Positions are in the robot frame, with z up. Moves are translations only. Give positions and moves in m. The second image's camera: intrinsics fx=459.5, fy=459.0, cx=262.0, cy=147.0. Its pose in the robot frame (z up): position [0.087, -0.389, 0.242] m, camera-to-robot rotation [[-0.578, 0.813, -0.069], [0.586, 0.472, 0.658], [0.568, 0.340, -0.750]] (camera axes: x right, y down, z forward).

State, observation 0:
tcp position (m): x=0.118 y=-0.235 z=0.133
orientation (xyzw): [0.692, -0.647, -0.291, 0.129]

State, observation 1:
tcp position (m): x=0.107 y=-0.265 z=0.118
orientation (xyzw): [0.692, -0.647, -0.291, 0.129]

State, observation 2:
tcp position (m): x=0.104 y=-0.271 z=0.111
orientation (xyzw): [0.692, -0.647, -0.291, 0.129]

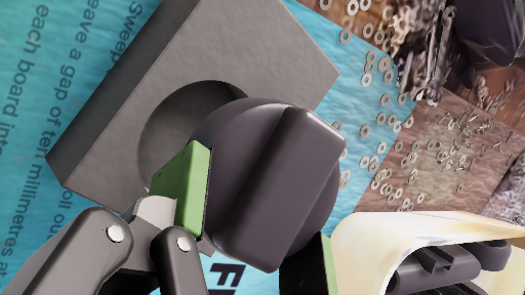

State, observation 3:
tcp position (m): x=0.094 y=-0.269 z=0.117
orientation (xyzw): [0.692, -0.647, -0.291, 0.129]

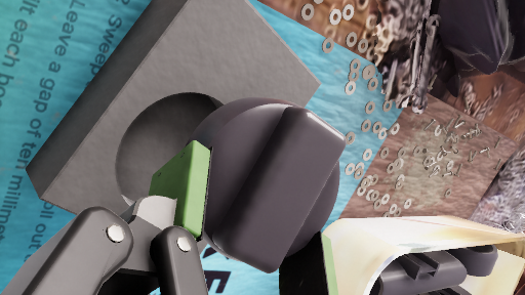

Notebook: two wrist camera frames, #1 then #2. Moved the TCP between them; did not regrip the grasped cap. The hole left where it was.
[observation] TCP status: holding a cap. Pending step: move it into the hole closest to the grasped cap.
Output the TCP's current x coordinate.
0.094 m

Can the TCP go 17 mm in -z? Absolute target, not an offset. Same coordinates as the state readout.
x=0.094 y=-0.269 z=0.100

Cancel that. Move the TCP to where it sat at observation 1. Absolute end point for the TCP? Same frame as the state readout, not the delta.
x=0.107 y=-0.265 z=0.118
